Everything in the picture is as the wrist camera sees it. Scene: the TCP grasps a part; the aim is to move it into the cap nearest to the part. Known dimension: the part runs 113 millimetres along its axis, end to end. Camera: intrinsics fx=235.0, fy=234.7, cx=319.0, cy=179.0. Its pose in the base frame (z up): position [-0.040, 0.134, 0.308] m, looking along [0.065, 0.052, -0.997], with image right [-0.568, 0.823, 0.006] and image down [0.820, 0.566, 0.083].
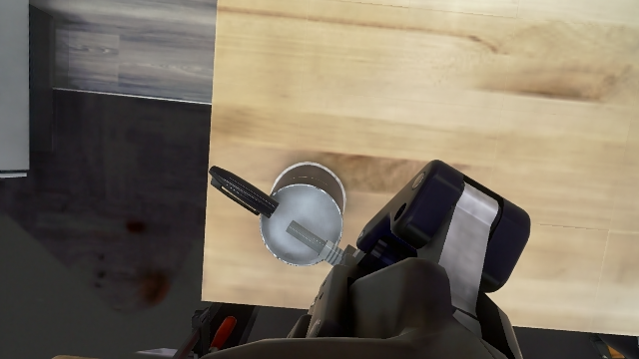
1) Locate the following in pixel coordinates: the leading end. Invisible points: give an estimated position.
(289, 225)
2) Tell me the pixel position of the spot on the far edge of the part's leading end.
(289, 225)
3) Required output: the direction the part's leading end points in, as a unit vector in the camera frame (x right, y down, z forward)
[-0.84, -0.54, 0.09]
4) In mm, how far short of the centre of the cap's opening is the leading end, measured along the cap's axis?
13.8 mm
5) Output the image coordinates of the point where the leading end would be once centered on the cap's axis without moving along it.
(291, 222)
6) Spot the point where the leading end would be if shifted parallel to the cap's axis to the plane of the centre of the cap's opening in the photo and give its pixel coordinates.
(272, 214)
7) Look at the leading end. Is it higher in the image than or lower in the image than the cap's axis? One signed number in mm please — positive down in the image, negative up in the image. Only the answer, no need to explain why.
2.5
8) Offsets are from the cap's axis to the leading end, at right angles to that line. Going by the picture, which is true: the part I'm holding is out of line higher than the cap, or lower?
lower
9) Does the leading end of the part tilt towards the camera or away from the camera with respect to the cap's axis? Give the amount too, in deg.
away, 9 degrees
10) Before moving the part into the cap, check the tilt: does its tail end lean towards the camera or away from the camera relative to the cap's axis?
towards
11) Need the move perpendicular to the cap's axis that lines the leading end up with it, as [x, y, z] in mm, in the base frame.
[-0.8, -0.1, -6.3]
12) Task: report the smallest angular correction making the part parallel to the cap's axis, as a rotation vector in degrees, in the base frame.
[-8, 0, -2]
